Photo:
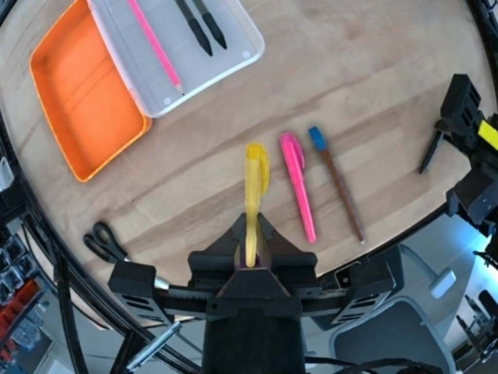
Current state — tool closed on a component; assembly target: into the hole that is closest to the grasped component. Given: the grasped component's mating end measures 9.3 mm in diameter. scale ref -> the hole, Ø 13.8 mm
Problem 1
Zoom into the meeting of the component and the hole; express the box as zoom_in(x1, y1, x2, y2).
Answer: zoom_in(200, 220, 300, 320)
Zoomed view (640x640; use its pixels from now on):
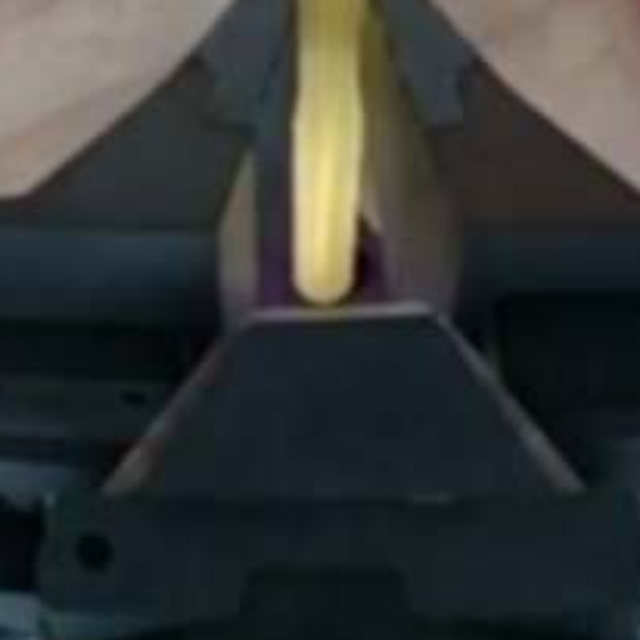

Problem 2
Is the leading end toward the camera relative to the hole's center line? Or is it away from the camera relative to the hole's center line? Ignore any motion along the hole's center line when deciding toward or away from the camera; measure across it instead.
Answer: Toward

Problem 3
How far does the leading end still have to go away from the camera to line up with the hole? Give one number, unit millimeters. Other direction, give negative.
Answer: +6

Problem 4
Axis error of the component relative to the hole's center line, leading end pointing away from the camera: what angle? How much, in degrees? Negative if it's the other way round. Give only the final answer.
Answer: +12

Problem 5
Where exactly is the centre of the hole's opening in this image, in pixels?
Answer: (338, 268)

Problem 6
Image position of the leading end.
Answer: (323, 284)

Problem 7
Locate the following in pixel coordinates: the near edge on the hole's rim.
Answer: (336, 294)

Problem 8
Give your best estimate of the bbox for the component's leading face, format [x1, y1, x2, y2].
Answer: [296, 263, 349, 305]

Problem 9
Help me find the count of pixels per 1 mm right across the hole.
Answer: 5.8

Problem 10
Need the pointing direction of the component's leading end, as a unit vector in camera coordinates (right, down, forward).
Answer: [-0.02, 0.84, 0.54]

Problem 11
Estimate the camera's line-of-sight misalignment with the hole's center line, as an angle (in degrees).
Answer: 50°

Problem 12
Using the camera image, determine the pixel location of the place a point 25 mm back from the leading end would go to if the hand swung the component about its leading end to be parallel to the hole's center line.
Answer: (331, 166)

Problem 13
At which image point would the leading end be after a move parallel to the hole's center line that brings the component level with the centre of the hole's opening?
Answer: (322, 290)
